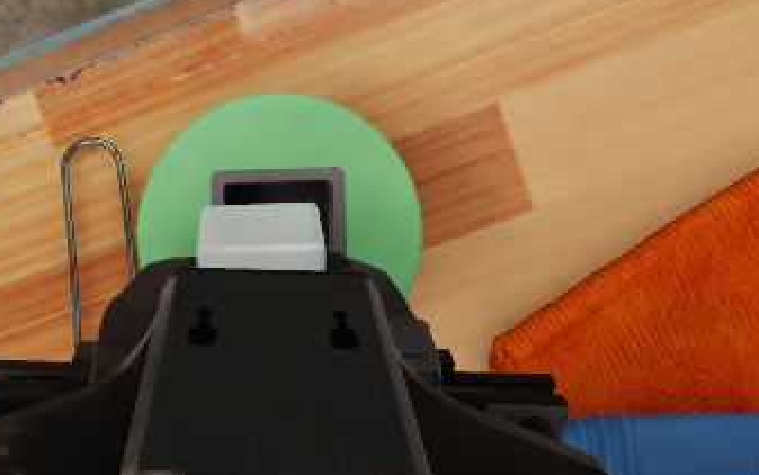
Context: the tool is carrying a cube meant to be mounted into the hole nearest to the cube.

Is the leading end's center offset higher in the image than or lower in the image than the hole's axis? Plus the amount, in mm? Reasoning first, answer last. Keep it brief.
Leading end at (261, 254), hole at (278, 235)
Gap along the axis ≈ 16.9 mm
Pushed straight in, it lands at (260, 251)
Its miss has a component of 15.4 px toward the bottom of the picture
Scale that way ≈ 4.16 px/mm
Offset = 15.4 / 4.16 = 3.7 mm
Answer: 3.7 mm lower
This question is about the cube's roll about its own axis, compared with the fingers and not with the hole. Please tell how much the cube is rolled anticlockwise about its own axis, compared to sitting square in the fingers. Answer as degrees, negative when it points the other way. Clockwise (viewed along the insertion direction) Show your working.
Across its leading end, its midline runs from (204, 256) to (317, 252)
Square in the fingers, that would run from (204, 253) to (317, 255)
So it's rolled about 4° anticlockwise
Answer: 4
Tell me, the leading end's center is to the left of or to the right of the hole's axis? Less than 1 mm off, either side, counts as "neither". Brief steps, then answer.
Leading end at (261, 254), hole at (278, 235)
Gap along the axis ≈ 16.9 mm
Pushed straight in, it lands at (260, 251)
Its miss has a component of 18.4 px to the left
Scale that way ≈ 4.17 px/mm
Offset = 18.4 / 4.17 = 4.4 mm
Answer: Left
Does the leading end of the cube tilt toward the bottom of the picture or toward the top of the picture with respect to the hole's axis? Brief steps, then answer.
Leading end at (261, 254)
10 mm back along its center line: (261, 274)
If it were straight, that would be at (261, 256)
The difference has a component of 17.8 px toward the bottom of the picture
At about 4.77 px/mm, that's 17.8 / 4.77 = 3.7 mm
Its tail end leans asin(3.7 / 10) = 22° that way, so its leading end points toward the top of the picture
Answer: Up
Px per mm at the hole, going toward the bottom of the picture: 4.2
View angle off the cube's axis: 25°
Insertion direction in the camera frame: [0.03, -0.07, 1.00]
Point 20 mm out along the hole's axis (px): (281, 238)
